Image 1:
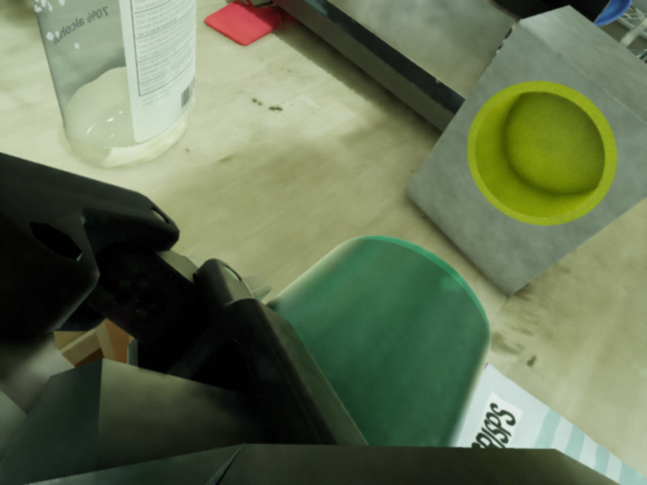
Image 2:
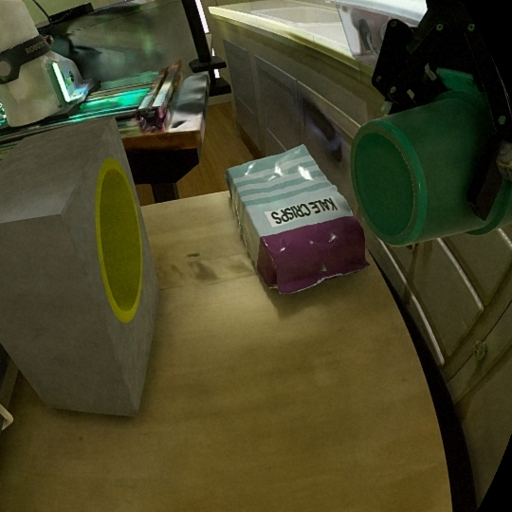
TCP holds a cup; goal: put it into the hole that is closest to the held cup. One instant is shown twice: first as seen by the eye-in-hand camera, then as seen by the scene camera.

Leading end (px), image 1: [402, 308]
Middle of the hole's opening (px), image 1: [533, 157]
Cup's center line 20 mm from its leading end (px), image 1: [374, 346]
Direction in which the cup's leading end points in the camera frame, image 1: [0.56, -0.54, 0.63]
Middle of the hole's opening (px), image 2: [124, 239]
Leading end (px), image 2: [381, 184]
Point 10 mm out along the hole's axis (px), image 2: [143, 237]
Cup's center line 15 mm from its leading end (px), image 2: [399, 180]
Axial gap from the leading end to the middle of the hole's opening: 142 mm
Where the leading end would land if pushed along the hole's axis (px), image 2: [126, 206]
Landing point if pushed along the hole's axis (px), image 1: [570, 175]

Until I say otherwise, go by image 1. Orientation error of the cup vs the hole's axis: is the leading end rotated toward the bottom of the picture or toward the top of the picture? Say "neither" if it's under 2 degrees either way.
Up

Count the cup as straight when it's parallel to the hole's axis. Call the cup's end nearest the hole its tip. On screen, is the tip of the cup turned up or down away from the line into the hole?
up

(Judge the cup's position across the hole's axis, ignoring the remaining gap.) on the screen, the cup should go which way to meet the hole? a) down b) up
b

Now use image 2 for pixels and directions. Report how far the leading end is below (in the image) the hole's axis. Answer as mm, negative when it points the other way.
-17
